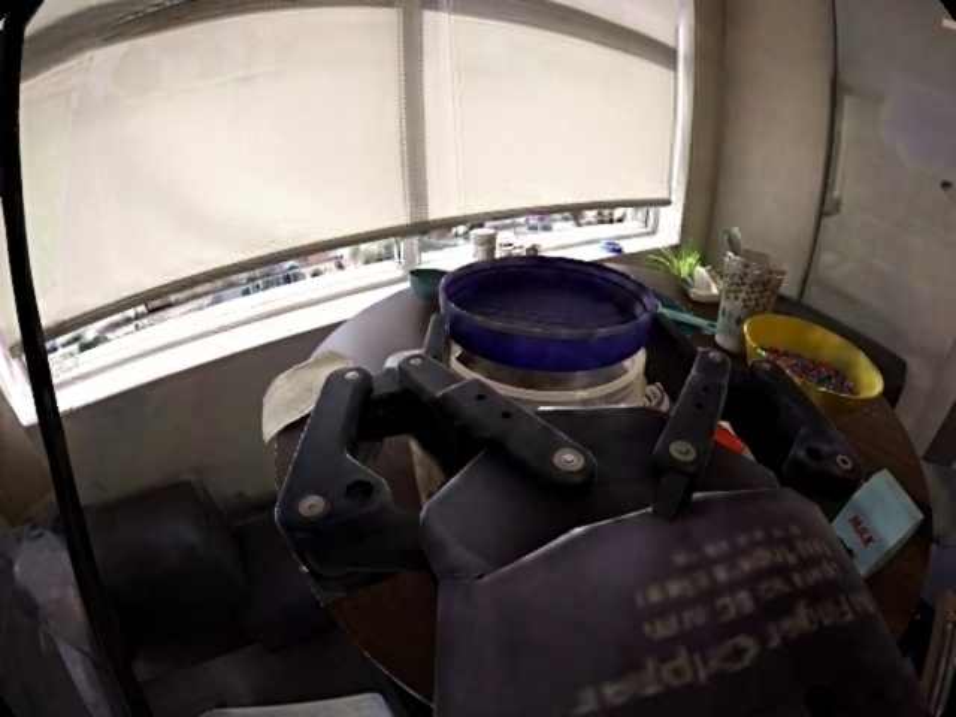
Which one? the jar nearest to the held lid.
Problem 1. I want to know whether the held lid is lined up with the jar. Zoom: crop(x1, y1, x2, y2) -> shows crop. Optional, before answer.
crop(400, 130, 750, 480)
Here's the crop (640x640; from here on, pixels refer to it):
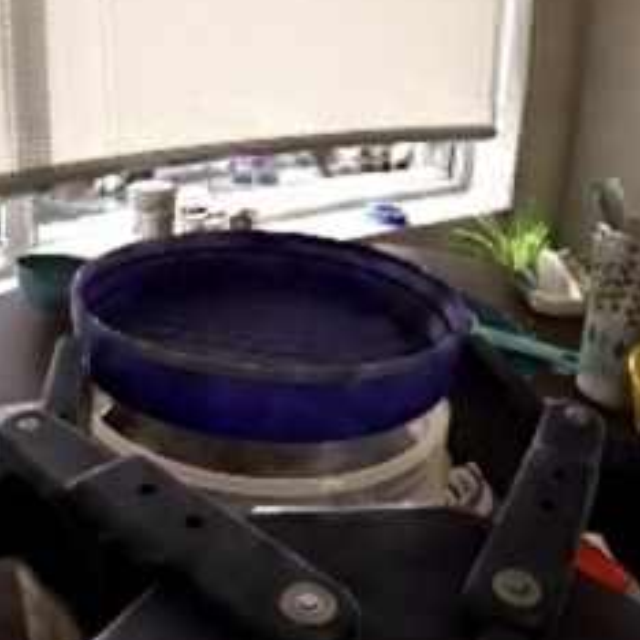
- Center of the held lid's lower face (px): [265, 346]
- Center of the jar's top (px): [263, 372]
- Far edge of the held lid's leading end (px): [269, 283]
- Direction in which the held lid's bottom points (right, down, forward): [0.01, 0.86, 0.50]
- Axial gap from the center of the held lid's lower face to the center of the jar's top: 4.3 mm
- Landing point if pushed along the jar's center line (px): [264, 362]
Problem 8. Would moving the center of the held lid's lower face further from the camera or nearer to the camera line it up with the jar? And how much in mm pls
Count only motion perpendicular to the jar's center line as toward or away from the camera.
Nearer, 5.3 mm
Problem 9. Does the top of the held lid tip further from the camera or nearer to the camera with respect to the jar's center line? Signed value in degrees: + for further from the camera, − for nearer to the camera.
1
